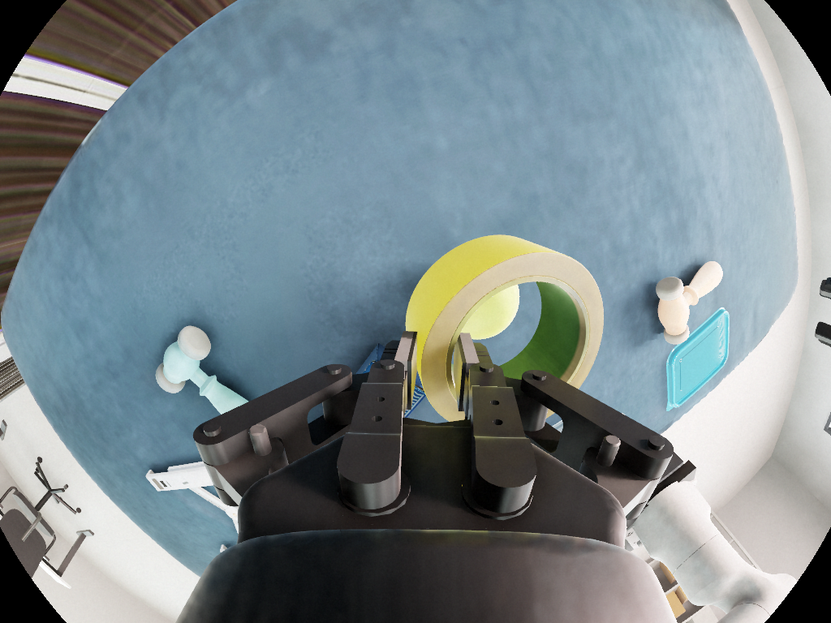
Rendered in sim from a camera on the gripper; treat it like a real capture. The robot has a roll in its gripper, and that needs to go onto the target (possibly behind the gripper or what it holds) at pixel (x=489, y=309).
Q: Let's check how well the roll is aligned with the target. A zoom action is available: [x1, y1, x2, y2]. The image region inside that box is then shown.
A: [380, 200, 600, 420]
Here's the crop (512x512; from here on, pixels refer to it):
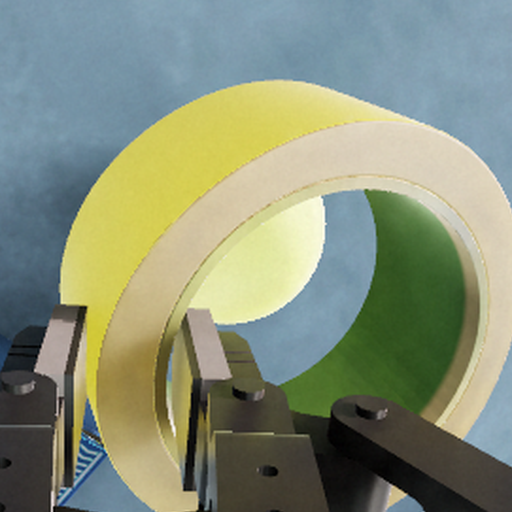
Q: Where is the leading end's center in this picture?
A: [254, 272]
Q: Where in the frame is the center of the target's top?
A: [254, 253]
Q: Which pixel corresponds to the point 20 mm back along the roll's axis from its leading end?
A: [284, 303]
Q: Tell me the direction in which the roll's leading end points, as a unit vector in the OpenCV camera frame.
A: [-0.17, -0.36, 0.92]
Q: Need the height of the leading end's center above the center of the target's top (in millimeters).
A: 17.1
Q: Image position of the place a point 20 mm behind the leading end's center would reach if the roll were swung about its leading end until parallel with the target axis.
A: [277, 298]
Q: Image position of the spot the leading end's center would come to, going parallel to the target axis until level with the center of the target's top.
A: [237, 253]
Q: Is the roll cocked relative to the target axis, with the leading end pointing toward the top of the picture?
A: Yes
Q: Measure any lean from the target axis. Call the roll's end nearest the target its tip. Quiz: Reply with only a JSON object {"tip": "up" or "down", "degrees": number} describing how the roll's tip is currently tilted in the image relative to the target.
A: {"tip": "up", "degrees": 4}
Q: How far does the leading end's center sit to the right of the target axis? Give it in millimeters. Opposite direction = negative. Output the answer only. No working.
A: -5.3
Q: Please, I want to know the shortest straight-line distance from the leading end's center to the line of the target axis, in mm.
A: 5.3
